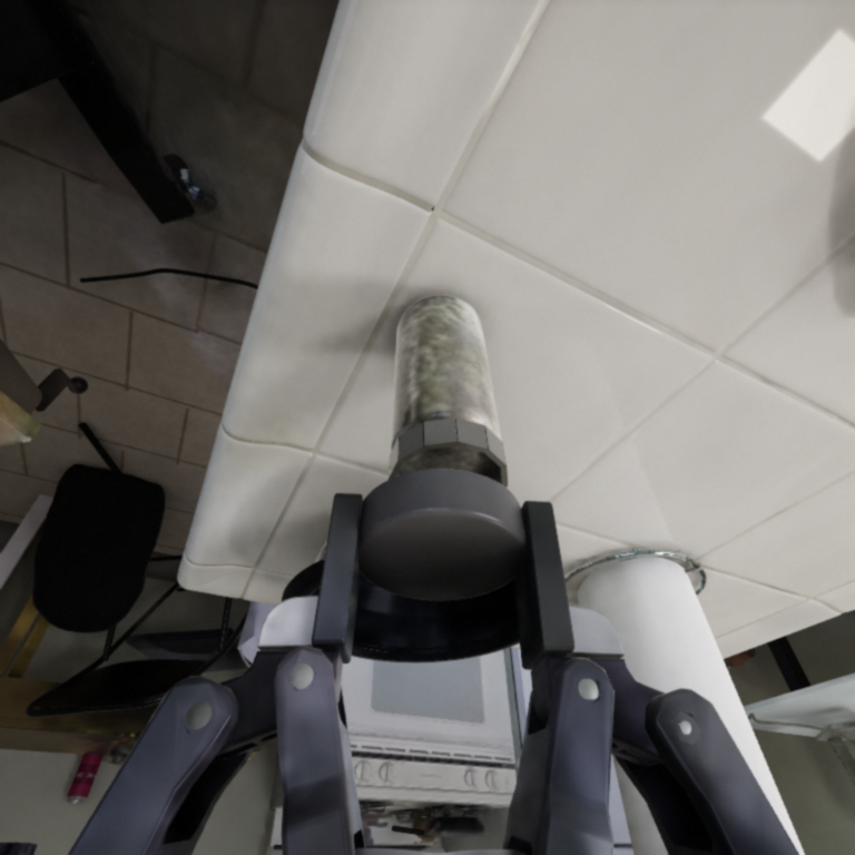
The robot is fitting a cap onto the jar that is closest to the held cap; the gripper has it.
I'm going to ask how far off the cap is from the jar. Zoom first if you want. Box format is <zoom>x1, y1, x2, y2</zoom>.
<zoom>330, 390, 600, 660</zoom>
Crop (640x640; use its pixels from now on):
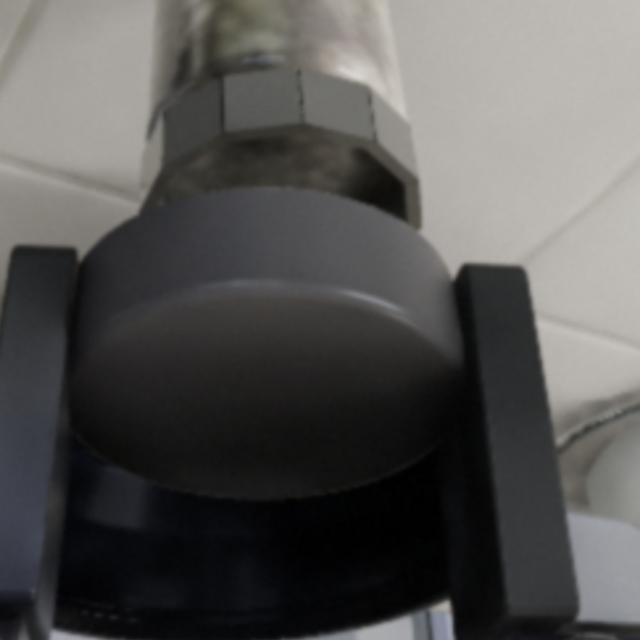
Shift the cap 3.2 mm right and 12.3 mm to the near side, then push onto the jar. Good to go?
No. That move goes the wrong way. Move the cap 3.2 mm right and 12.3 mm to the far side. Then guide it straight on.
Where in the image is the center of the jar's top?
(281, 221)
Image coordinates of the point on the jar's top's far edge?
(285, 301)
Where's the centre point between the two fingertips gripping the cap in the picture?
(261, 281)
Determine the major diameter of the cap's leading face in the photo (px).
386
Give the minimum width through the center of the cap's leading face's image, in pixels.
222
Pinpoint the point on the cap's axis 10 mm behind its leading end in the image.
(262, 385)
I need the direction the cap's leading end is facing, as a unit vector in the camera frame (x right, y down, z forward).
[0.00, -0.71, 0.71]
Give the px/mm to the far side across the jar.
4.4
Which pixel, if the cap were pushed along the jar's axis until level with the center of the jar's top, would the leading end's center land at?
(255, 165)
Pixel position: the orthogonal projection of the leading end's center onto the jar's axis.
(290, 362)
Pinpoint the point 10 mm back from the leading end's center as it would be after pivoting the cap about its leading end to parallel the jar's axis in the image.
(264, 385)
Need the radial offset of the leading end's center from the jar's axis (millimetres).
12.7
